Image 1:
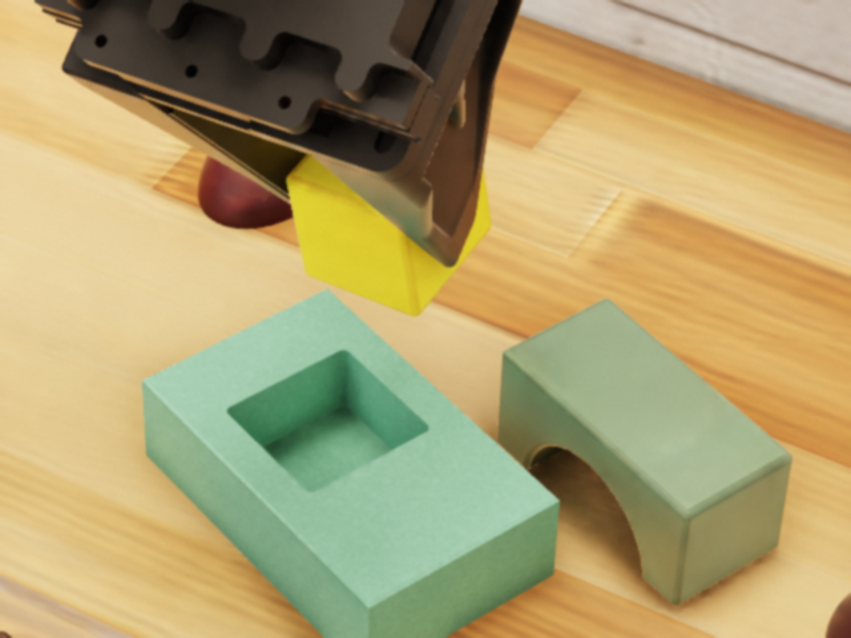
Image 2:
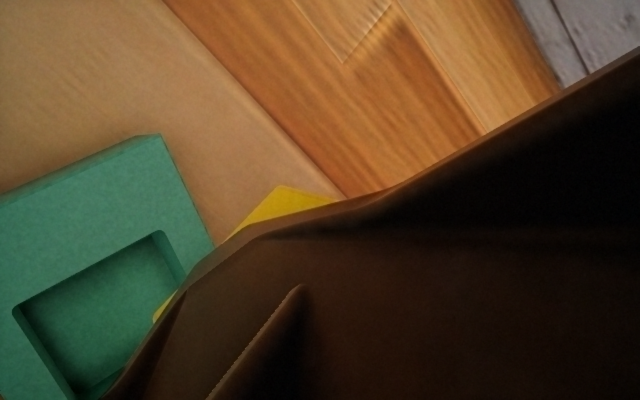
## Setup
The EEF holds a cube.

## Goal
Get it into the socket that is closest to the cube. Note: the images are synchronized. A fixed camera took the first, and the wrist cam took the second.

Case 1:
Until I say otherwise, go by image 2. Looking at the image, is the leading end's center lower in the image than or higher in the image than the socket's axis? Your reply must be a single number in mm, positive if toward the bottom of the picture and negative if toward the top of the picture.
-11.6
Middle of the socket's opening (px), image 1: (327, 419)
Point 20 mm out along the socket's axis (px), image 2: (150, 359)
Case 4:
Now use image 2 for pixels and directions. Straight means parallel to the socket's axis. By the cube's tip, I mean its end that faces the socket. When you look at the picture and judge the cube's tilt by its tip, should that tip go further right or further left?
The tip should go further left.
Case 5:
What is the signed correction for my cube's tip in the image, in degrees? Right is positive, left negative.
-8°
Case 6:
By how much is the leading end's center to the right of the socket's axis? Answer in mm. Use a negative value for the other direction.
17.6
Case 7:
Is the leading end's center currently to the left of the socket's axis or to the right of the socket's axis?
Right
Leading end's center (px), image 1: (399, 252)
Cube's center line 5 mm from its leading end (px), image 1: (396, 235)
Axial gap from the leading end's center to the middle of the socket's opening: 34.1 mm
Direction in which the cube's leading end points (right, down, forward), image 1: [0.11, 0.68, 0.72]
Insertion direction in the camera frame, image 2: [-0.54, -0.08, 0.84]
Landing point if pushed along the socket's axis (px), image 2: (204, 263)
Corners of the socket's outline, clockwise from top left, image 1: (224, 409), (344, 348), (432, 428), (309, 494)
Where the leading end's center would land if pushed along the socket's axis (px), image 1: (396, 370)
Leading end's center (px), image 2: (273, 300)
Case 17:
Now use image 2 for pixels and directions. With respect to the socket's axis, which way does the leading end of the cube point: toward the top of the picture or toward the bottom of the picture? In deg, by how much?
1° up
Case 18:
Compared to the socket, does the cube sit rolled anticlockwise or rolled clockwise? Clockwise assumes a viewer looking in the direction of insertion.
Anticlockwise
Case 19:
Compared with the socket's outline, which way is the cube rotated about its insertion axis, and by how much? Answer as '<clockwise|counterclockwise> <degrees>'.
counterclockwise 19
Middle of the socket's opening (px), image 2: (125, 326)
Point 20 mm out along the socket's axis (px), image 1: (328, 351)
